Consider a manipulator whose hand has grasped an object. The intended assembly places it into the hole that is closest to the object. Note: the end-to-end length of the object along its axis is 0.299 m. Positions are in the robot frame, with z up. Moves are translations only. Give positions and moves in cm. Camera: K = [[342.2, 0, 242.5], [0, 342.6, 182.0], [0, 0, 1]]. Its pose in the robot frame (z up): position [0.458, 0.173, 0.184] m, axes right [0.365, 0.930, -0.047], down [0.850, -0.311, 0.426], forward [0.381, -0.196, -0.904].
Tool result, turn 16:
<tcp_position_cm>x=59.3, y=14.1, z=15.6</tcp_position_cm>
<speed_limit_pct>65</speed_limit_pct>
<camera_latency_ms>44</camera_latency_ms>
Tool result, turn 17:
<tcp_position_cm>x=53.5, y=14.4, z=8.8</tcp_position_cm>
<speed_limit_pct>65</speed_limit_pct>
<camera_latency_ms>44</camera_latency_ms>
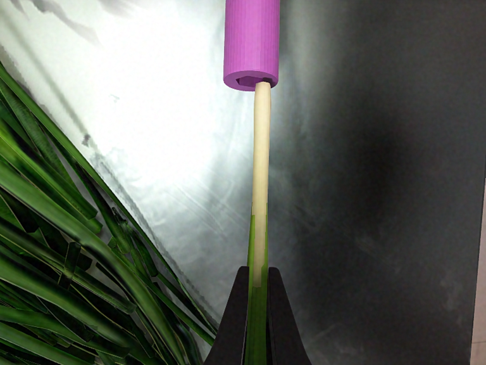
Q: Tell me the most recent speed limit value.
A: 65%

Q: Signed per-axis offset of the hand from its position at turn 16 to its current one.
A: x=-5.8, y=0.3, z=-6.8
